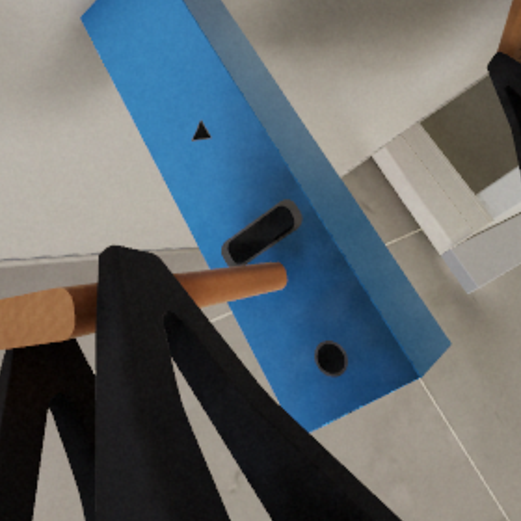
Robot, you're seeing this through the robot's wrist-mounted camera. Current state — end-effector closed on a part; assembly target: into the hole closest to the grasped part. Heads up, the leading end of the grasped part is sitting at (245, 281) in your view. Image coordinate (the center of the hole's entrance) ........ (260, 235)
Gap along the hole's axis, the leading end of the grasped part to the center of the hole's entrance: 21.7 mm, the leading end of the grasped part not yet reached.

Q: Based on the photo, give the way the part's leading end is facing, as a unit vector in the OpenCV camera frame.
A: [0.50, 0.13, 0.85]
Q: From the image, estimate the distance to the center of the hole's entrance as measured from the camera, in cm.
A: 20.1 cm
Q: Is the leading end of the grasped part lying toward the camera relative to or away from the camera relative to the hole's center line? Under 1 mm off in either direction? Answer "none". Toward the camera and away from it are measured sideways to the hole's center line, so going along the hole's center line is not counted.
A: toward
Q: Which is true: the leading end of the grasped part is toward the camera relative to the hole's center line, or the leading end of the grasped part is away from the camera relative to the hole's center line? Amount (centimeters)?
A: toward, 0.4 cm
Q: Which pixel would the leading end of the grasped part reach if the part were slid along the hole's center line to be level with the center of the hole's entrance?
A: (275, 274)
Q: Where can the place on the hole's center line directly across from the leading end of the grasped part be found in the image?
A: (229, 237)
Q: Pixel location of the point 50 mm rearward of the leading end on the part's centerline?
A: (153, 297)
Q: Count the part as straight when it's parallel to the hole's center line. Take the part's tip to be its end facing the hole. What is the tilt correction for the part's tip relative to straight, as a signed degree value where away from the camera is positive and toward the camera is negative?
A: -3°
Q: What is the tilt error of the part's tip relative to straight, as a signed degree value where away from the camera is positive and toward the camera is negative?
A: +3°
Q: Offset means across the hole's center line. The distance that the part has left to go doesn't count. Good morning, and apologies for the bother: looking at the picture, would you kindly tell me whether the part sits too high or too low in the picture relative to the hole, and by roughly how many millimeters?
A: Too low, by 14 mm
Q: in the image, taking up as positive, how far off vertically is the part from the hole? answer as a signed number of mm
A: -14 mm
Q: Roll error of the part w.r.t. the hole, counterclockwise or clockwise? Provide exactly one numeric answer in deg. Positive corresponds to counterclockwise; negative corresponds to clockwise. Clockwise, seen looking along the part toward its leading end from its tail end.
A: -20
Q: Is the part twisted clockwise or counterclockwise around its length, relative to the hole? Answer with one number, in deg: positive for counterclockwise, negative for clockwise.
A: -20
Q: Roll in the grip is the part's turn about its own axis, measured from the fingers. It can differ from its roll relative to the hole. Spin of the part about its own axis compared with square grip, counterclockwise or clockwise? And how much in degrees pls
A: clockwise, 19°
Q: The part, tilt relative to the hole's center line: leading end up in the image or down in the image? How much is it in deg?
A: down, 1°
